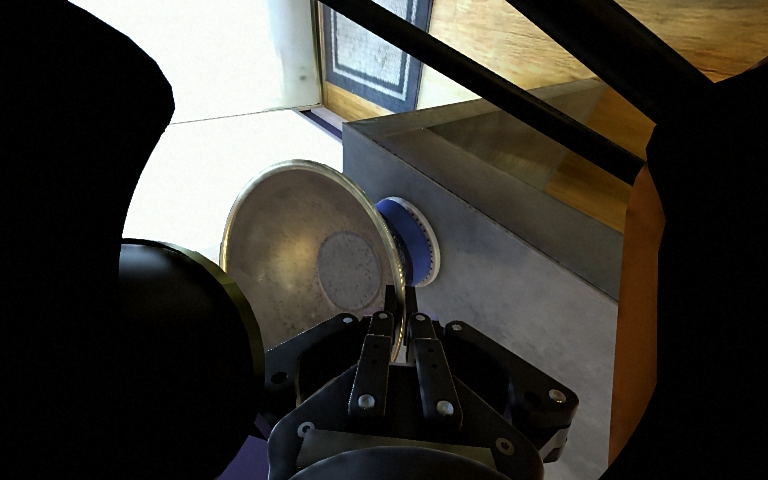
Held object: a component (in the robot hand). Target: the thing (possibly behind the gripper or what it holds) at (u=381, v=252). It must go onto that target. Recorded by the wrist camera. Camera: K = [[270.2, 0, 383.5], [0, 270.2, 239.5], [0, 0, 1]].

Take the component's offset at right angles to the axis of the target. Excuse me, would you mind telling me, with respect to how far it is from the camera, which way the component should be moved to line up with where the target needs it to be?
Nearer the camera
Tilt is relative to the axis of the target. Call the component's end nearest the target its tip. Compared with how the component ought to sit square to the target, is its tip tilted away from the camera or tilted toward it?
Away from the camera
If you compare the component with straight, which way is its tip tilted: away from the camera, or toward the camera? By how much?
Away from the camera, 31 degrees
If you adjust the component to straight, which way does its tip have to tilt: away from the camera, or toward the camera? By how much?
Toward the camera, 31 degrees
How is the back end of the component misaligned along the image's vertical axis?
Tilted up
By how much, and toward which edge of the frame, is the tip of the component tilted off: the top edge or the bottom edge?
7° toward the bottom edge
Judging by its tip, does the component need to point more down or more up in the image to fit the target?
up
